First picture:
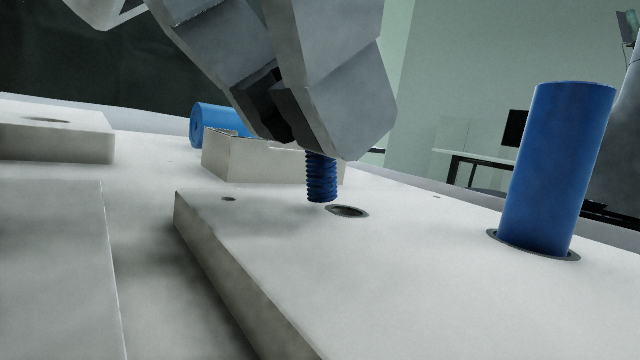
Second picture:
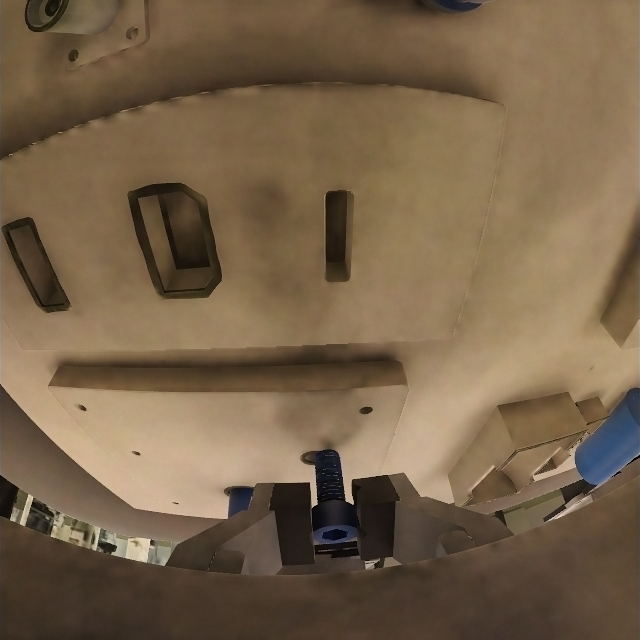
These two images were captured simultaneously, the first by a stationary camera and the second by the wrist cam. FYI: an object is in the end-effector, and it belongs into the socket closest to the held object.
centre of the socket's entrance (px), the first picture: [346, 210]
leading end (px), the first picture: [322, 197]
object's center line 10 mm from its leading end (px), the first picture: [320, 161]
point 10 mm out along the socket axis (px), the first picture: [353, 175]
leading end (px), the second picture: [327, 457]
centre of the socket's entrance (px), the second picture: [318, 458]
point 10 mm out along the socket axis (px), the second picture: [319, 485]
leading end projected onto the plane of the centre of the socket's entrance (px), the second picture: [326, 449]
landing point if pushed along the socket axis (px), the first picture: [320, 208]
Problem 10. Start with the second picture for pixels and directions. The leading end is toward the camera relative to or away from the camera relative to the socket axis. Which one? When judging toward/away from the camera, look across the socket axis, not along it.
toward
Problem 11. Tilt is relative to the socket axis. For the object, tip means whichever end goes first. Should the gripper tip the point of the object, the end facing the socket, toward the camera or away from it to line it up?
Toward the camera
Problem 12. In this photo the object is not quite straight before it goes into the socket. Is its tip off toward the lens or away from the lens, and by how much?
Away from the lens, 13°
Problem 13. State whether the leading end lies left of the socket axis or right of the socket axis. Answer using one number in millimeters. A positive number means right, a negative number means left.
3.0
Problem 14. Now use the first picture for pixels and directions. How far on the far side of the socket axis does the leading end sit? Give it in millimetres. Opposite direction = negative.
-2.3
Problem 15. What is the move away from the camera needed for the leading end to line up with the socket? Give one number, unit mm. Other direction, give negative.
2.3
